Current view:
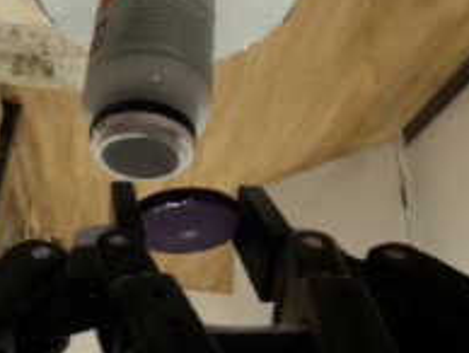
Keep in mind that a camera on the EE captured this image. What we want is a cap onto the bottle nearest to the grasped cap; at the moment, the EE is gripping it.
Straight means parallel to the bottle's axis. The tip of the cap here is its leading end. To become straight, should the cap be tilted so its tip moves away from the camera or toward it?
It should be tilted so its tip moves toward the camera.

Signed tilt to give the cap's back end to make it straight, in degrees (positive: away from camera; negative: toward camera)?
+3°

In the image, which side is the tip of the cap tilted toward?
Left

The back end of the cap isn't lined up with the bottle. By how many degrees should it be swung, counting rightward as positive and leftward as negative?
-7°

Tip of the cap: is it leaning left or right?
Left.

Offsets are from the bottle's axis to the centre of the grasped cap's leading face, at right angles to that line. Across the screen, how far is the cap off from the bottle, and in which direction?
17 mm to the right

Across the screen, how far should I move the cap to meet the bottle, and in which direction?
17 mm to the left

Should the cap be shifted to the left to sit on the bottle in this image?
Yes
